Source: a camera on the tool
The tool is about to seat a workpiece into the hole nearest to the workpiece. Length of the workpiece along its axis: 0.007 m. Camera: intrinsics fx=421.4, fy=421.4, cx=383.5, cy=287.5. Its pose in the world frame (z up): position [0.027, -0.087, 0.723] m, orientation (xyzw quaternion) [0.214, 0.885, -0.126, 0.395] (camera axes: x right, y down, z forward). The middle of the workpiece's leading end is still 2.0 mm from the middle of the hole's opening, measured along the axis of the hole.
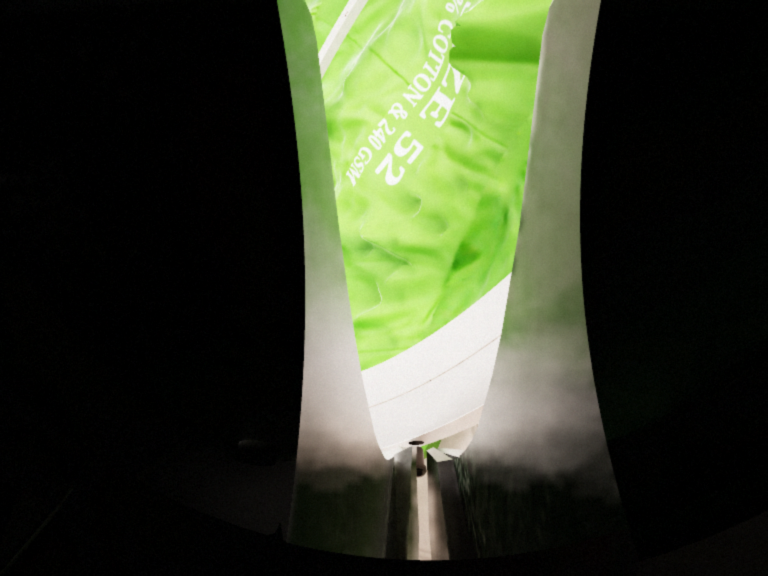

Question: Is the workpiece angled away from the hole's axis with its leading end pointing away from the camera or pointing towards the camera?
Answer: away
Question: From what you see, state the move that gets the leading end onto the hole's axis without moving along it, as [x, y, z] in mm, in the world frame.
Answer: [-0.8, -0.1, 0.3]
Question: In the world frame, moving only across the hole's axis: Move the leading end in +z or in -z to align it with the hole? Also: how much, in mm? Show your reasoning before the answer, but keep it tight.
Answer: Move right ≈ 0.2 mm, along [-0.66, 0.24, -0.71]
Move away from the camera ≈ -0.8 mm, along [0.75, 0.21, -0.62]
z: 0.2 × -0.71 + -0.8 × -0.62 = 0.4 mm
Final answer: 0.4 mm +z
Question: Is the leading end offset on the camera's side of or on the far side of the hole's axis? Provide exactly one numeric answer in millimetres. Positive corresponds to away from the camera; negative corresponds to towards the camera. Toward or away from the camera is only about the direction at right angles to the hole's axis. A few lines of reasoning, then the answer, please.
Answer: Leading end at (416, 450), hole at (416, 442)
Gap along the axis ≈ 2.0 mm
Pushed straight in, it lands at (415, 443)
Its miss has a component of 0.8 px away from the camera
Scale that way ≈ 0.97 px/mm
Offset = 0.8 / 0.97 = 0.8 mm
Final answer: 0.8
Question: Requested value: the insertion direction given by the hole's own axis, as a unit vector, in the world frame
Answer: [0.00, -0.95, -0.32]
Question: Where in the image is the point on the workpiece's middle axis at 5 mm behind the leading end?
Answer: (417, 466)
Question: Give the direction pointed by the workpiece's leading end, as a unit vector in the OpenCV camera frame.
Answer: [-0.01, -0.54, 0.84]
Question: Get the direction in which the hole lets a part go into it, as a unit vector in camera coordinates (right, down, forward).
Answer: [-0.02, -0.81, 0.58]
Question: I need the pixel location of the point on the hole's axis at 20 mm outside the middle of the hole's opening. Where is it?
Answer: (421, 521)
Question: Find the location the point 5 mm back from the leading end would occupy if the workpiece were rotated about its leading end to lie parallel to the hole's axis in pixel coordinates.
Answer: (417, 469)
